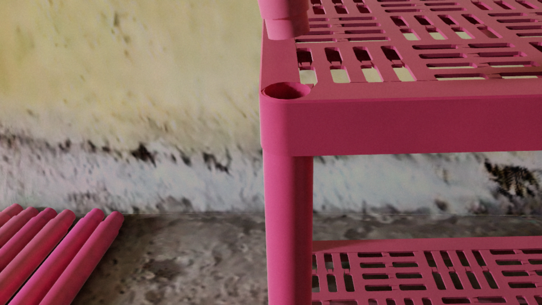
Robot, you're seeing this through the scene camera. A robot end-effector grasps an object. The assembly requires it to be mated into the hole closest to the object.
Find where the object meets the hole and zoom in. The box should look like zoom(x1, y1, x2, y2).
zoom(220, 0, 370, 150)
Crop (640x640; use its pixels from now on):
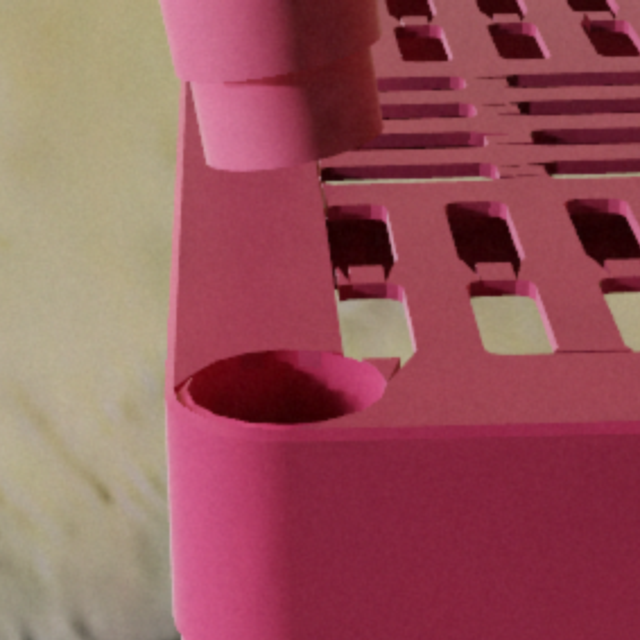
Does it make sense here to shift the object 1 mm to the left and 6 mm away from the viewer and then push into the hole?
Not yet. Swing the object's top 10° to the right and 2° toward the viewer, pivoting on its lower end. Then make that move, and push it straight in.
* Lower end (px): (294, 143)
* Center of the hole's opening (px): (286, 387)
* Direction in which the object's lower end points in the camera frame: [0.19, 0.89, 0.42]
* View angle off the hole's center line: 68°
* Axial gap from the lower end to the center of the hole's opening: 28 mm
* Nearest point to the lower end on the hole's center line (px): (283, 125)
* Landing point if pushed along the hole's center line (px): (297, 409)
